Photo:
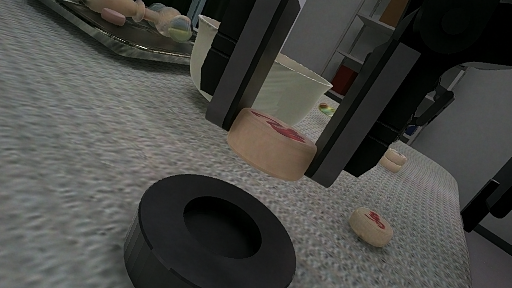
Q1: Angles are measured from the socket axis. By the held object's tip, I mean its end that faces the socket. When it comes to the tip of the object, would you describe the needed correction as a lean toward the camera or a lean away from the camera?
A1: Away

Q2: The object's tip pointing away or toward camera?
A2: toward

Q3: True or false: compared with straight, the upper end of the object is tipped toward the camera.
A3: False

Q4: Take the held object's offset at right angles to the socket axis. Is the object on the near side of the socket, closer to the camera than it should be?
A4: Yes

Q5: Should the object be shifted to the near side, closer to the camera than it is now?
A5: No

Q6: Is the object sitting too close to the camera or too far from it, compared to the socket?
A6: Too close
